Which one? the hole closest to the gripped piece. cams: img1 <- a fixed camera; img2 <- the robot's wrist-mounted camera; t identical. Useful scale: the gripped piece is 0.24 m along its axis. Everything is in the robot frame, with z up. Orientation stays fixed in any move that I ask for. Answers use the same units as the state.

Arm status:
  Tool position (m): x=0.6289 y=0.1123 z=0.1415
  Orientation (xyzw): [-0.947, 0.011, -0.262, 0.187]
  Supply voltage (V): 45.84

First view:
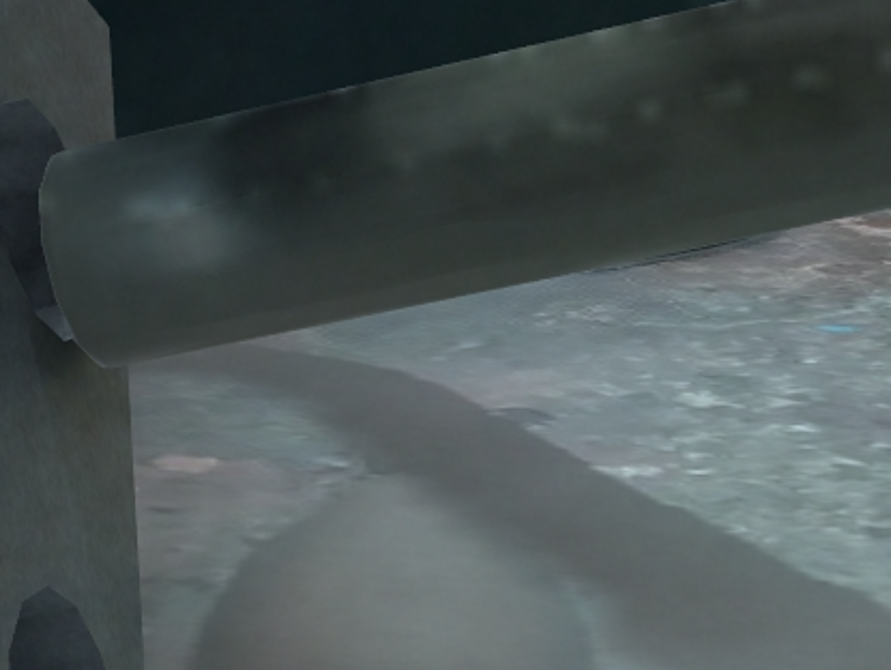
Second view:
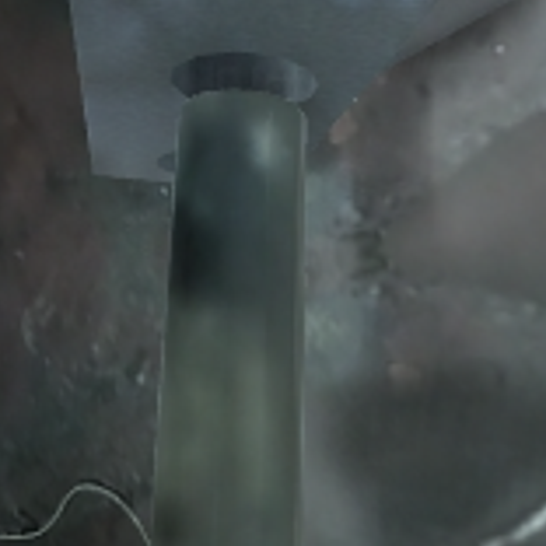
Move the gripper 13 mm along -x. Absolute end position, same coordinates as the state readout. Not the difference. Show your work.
Now at x=0.6289 y=0.1123 z=0.1415
Move by x=-0.0130 y=0.0000 z=0.0000
x: 0.6289 - 0.0130 = 0.6159
y: 0.1123 + 0.0000 = 0.1123
z: 0.1415 + 0.0000 = 0.1415
Answer: x=0.6159 y=0.1123 z=0.1415
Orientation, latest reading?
[-0.947, 0.011, -0.262, 0.187]
